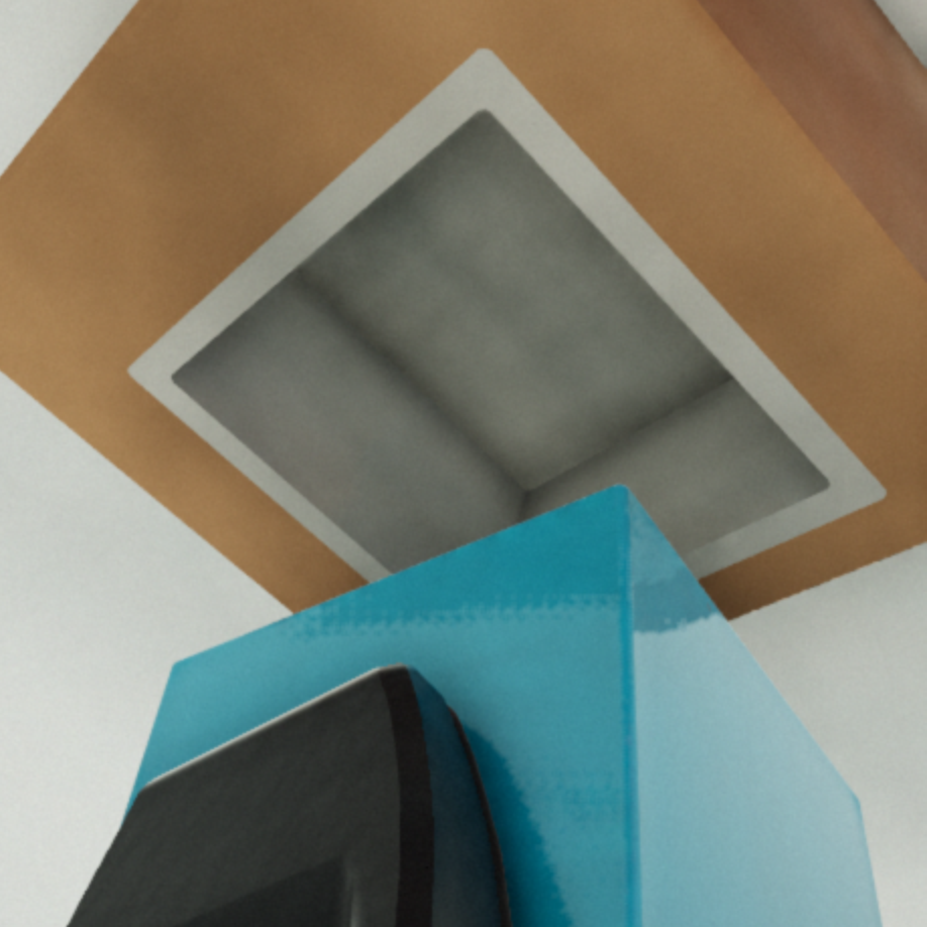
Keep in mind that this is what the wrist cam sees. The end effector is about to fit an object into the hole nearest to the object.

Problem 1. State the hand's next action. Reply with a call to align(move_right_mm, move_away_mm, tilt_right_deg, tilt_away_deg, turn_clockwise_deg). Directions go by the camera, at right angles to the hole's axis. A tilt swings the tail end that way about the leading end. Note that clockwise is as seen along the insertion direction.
align(-10.5, -11.2, -10, 2, -12)
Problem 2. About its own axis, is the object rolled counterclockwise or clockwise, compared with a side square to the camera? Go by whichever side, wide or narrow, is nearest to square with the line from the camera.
Counterclockwise
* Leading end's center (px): [519, 729]
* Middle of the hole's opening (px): [480, 428]
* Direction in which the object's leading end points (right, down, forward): [0.11, -0.68, 0.73]
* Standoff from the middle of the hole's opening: 19.7 mm
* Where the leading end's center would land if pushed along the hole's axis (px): [567, 554]
